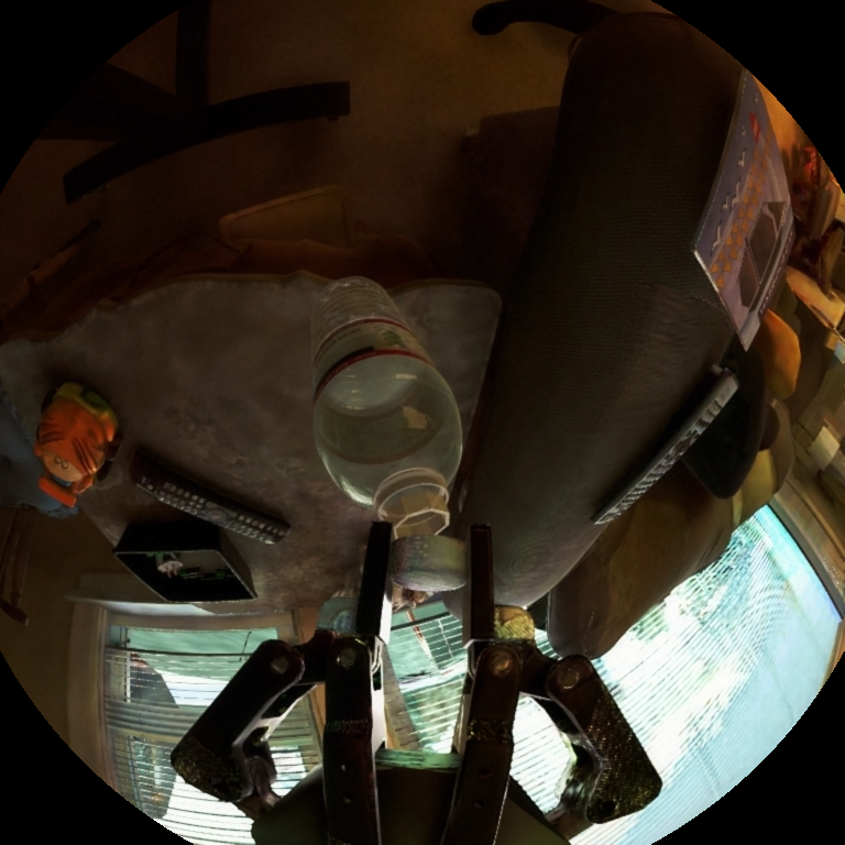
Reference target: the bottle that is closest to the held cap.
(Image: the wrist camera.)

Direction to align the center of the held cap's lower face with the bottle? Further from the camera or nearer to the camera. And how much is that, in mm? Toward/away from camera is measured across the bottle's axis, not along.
0.9 mm nearer
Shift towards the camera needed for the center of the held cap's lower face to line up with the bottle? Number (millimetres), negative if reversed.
+0.9
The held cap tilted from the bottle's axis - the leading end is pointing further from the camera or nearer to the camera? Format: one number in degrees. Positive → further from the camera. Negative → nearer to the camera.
0
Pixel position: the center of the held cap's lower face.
(429, 550)
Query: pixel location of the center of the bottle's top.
(421, 527)
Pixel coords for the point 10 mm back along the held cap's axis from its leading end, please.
(428, 579)
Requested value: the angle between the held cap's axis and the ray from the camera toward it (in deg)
68
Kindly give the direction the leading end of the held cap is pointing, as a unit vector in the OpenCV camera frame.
[0.05, -0.71, 0.70]
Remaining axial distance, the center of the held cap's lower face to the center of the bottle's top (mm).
9.0 mm
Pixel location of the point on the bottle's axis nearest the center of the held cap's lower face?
(429, 549)
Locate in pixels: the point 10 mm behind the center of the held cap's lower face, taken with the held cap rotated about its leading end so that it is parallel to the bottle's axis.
(439, 577)
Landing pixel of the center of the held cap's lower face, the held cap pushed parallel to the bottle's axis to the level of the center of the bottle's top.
(421, 528)
